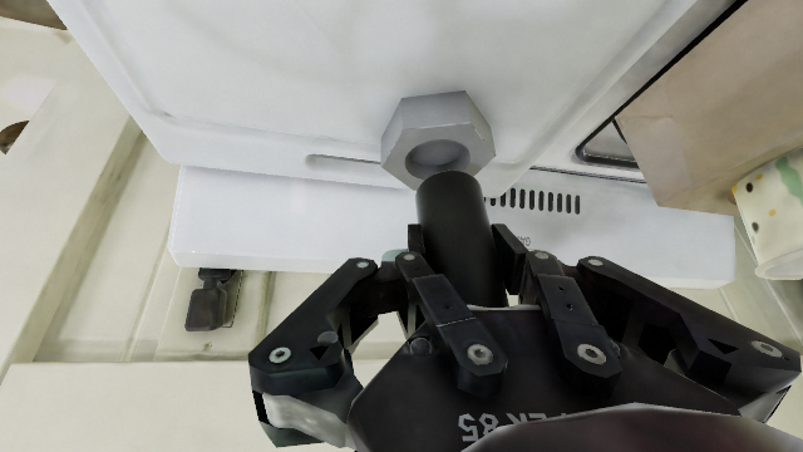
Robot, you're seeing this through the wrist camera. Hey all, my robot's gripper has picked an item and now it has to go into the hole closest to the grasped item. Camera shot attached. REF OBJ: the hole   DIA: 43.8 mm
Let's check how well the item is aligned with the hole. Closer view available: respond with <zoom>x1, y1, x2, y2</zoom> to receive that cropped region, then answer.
<zoom>260, 120, 550, 410</zoom>
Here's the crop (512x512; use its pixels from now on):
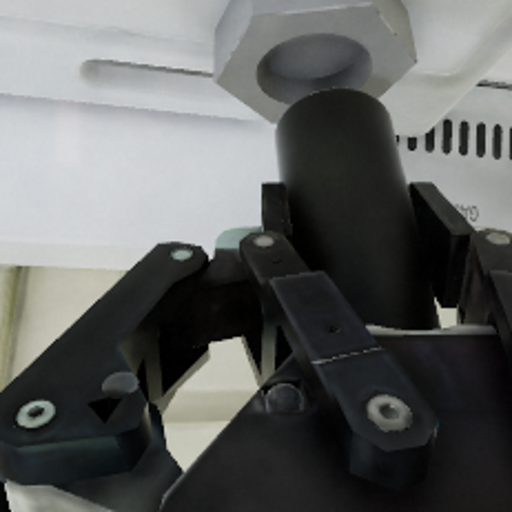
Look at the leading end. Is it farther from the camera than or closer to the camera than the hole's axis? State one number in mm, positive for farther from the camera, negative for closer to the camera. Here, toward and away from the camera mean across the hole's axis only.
0
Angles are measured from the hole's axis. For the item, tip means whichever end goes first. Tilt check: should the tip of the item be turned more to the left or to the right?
right
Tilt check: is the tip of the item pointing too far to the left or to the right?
left
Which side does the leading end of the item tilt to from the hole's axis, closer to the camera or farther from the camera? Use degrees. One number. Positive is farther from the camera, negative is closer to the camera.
16
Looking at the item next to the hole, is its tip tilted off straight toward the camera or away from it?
Its tip is tilted off away from the camera.
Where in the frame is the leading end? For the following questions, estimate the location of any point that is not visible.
(332, 131)
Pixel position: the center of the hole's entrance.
(313, 73)
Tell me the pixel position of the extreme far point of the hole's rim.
(317, 105)
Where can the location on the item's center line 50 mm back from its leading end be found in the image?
(351, 248)
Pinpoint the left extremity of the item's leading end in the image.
(274, 139)
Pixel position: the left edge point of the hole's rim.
(256, 80)
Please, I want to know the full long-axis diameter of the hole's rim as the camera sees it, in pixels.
117 px
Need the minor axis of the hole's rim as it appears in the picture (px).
72 px
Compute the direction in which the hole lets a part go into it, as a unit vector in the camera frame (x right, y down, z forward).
[-0.02, -0.90, 0.43]
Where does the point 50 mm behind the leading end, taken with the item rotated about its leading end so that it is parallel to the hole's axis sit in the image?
(346, 268)
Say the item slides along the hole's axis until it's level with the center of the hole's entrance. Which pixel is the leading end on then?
(326, 71)
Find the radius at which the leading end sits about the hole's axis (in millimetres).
5 mm
